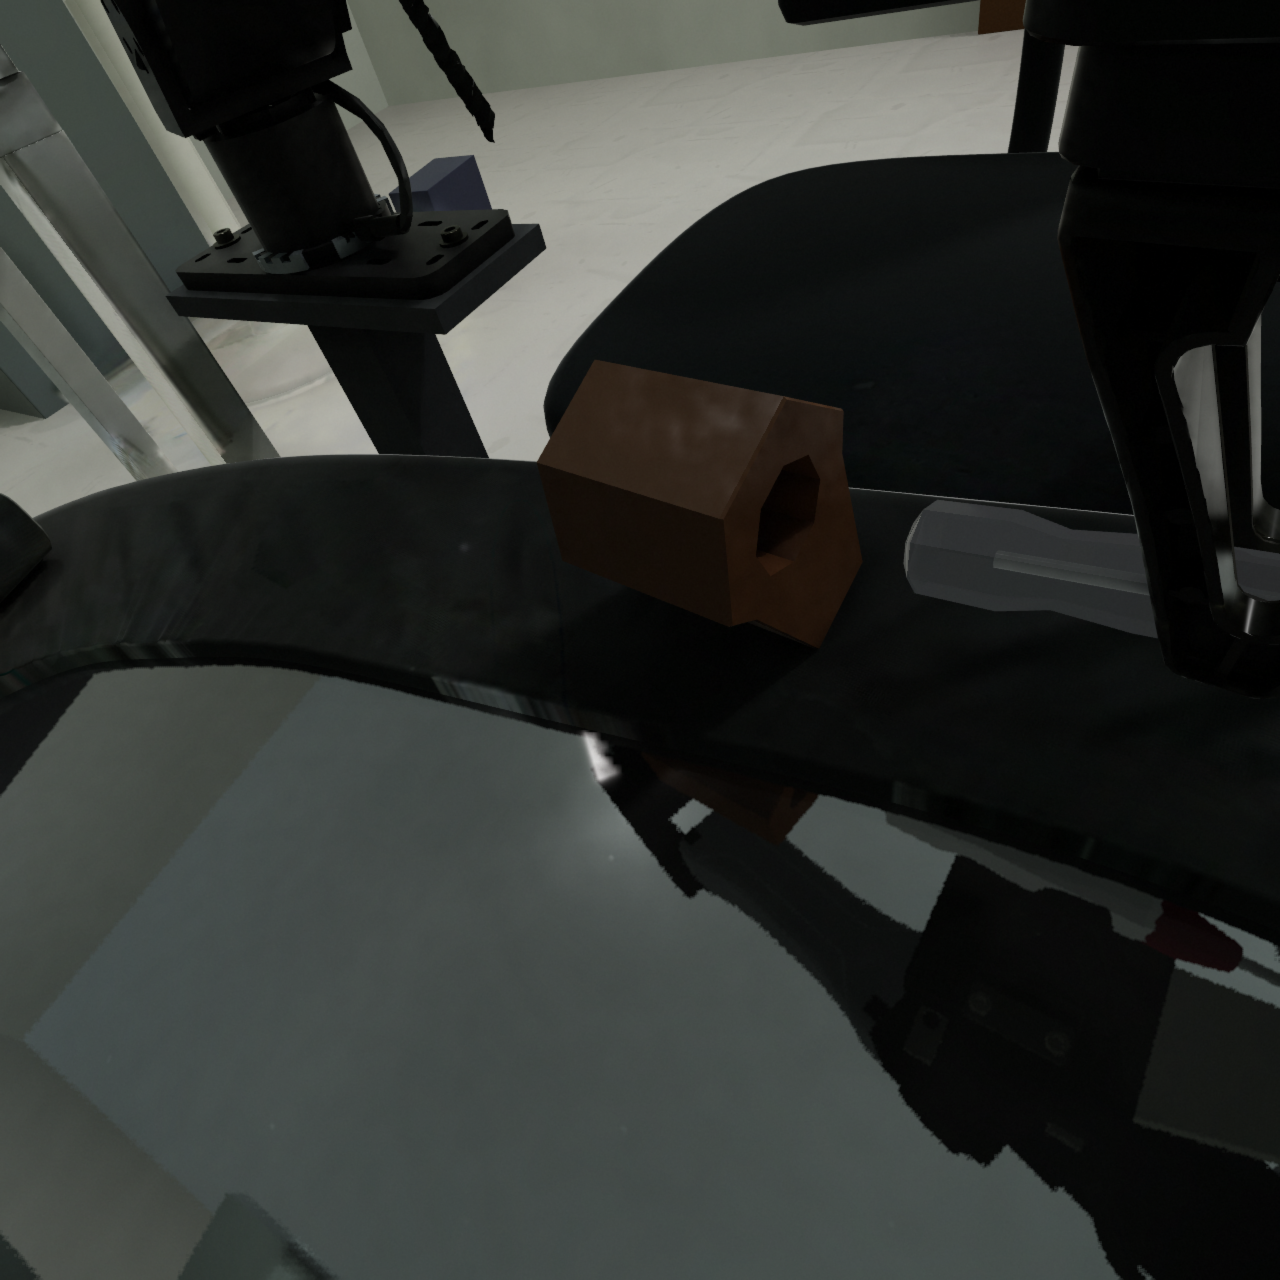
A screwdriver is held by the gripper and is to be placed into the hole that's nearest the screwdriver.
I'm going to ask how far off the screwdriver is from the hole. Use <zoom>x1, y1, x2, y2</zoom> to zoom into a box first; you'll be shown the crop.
<zoom>660, 270, 1260, 870</zoom>
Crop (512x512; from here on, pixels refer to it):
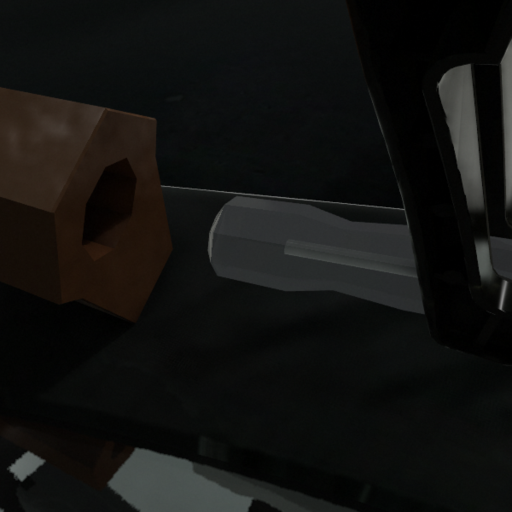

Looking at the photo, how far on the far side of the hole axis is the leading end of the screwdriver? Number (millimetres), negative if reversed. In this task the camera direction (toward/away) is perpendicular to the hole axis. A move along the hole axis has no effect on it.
6

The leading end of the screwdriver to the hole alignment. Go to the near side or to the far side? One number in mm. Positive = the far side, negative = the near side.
-6

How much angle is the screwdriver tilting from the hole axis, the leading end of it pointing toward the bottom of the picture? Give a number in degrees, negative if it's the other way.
6

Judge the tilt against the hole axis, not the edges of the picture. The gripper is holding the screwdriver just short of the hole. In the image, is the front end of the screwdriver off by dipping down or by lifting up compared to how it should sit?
down
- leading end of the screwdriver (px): (217, 234)
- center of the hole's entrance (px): (110, 210)
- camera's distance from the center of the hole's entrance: 15.2 cm
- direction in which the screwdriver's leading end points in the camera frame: [-0.77, -0.24, 0.59]

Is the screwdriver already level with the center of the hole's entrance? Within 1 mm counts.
no
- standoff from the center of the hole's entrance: 23 mm
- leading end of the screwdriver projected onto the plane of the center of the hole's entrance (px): (122, 207)
